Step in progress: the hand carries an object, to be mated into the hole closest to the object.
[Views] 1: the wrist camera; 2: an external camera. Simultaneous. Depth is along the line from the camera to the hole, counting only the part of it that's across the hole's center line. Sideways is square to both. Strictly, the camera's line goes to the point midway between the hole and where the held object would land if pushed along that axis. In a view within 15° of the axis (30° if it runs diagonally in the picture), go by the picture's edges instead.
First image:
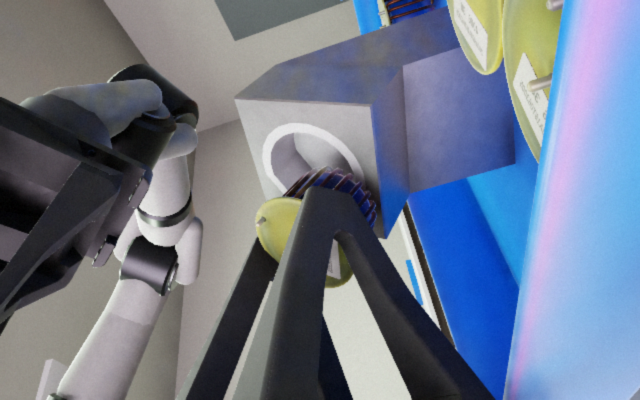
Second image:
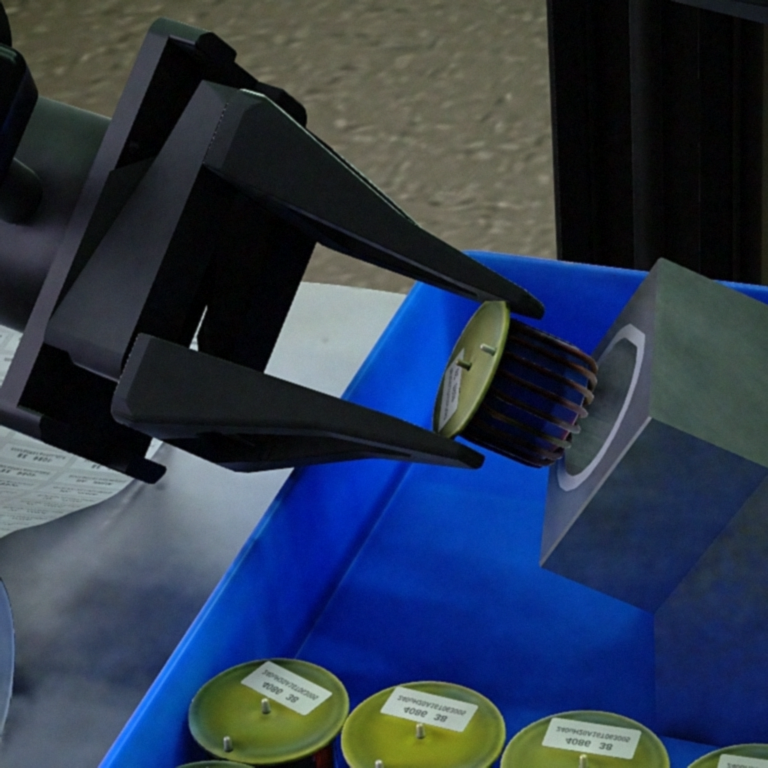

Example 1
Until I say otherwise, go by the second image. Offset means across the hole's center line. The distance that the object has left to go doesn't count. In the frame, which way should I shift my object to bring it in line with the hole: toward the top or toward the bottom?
top
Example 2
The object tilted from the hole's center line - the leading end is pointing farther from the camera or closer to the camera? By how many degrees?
farther, 3.4 degrees
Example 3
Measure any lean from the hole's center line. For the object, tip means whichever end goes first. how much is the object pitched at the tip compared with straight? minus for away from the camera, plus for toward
-3.4°
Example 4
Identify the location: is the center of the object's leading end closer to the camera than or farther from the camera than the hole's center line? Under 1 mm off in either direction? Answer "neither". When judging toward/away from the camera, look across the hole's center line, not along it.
farther
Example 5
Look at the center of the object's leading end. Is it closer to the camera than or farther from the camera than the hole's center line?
farther
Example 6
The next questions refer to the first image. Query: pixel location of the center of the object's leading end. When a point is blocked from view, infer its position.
(340, 199)
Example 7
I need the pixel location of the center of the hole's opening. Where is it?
(311, 174)
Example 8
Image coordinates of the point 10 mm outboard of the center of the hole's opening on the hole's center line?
(298, 191)
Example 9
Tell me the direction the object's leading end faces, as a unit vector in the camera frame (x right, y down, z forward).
[0.48, -0.56, 0.68]
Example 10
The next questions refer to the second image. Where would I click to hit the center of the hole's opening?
(600, 404)
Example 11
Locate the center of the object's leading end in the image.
(570, 411)
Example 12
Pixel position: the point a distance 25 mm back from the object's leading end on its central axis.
(474, 370)
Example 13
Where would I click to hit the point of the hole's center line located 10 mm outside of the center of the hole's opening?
(560, 387)
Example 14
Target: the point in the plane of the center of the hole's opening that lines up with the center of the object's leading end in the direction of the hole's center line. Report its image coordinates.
(579, 414)
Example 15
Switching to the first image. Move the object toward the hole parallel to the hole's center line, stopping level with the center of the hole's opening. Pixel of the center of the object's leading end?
(342, 195)
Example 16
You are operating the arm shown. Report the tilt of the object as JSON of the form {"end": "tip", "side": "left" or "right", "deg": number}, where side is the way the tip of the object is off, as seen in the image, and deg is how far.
{"end": "tip", "side": "right", "deg": 3.3}
